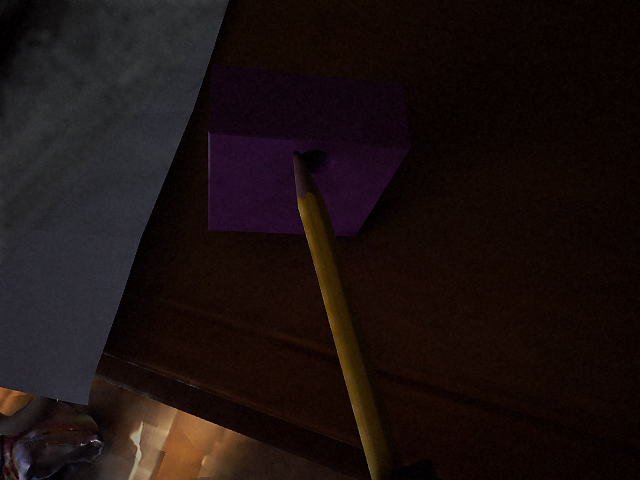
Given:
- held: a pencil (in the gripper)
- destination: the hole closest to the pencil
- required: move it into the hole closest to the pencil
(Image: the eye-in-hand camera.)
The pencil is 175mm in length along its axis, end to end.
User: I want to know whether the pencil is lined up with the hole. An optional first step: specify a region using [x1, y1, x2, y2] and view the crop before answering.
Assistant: [220, 60, 410, 250]
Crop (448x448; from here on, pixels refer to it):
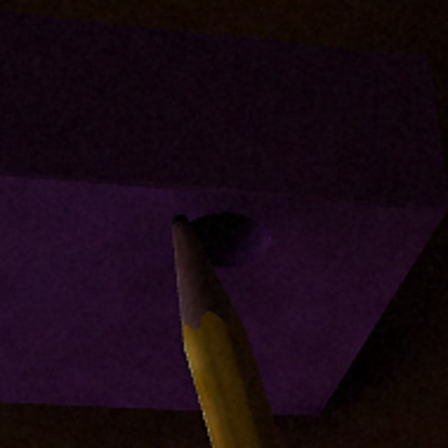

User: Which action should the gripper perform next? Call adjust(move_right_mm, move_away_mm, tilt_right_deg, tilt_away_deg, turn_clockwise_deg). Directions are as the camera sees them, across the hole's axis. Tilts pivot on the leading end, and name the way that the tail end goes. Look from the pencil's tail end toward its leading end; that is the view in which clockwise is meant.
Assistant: adjust(5.2, 8.5, -12, 3, 0)

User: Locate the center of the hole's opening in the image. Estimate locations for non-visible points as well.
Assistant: (223,241)

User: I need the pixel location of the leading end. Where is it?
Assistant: (178,216)

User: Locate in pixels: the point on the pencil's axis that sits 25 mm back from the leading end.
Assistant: (230,399)

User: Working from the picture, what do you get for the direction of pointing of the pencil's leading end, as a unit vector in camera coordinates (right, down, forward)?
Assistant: [-0.24, -0.87, 0.43]

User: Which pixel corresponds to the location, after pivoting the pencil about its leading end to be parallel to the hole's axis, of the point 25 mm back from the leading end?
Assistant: (183,410)

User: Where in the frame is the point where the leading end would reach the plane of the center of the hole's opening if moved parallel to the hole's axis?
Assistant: (178,203)

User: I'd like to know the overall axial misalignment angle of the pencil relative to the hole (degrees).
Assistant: 12 deg
